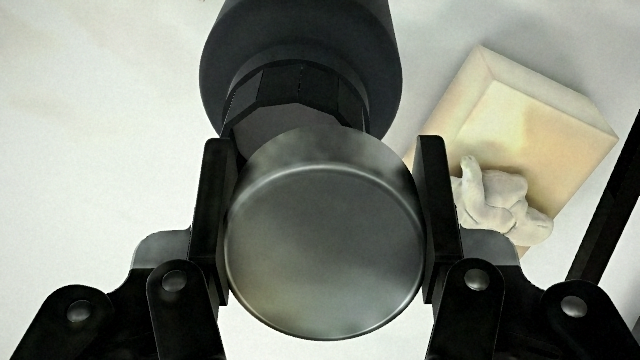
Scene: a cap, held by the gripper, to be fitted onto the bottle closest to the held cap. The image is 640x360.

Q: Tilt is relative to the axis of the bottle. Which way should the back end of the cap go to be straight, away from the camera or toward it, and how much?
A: Away from the camera, 8 degrees.

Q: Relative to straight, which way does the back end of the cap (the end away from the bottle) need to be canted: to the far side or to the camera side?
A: Far side

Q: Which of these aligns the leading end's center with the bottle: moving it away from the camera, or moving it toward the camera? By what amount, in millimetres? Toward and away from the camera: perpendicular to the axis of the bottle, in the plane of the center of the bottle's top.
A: toward, 4.1 mm

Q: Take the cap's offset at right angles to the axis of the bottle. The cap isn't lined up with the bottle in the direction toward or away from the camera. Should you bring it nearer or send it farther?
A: Nearer

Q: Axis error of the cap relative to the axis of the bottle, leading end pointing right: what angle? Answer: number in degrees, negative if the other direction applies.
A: 1
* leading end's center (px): (325, 212)
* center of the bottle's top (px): (290, 166)
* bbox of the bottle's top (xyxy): [213, 96, 368, 228]
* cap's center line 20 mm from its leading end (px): (323, 251)
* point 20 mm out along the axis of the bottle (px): (286, 207)
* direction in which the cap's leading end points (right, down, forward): [0.04, -0.41, 0.91]
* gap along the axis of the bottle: 15.4 mm
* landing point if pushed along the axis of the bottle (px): (326, 181)
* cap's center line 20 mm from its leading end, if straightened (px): (324, 260)
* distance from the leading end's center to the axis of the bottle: 11.1 mm
